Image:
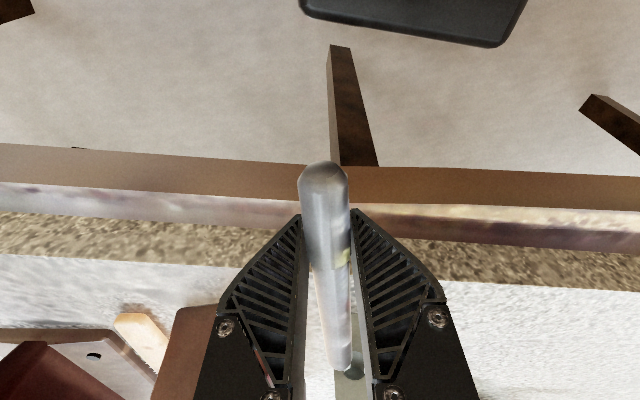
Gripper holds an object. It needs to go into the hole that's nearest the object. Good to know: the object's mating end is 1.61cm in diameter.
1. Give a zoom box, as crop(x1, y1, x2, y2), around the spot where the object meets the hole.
crop(280, 300, 380, 400)
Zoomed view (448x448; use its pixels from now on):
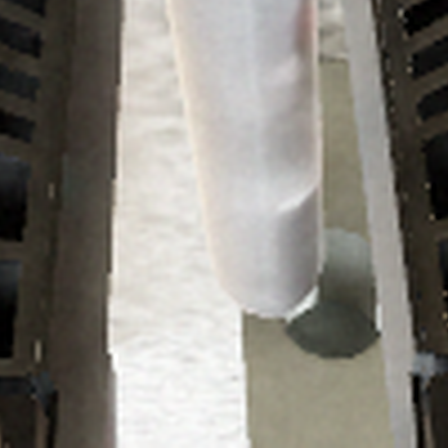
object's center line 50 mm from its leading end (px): [249, 71]
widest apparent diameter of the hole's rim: 133 px
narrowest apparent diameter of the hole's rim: 120 px
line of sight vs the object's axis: 24 degrees
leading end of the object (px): [268, 264]
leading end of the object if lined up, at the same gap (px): [331, 260]
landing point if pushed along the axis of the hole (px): [271, 295]
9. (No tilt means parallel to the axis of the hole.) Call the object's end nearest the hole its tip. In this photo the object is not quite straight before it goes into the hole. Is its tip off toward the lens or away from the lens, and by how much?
Toward the lens, 4°
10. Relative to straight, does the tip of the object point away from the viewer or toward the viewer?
toward
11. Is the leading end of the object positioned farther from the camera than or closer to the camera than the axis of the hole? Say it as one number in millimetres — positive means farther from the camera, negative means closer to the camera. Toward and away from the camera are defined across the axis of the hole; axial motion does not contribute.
-0.2
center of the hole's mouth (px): [331, 291]
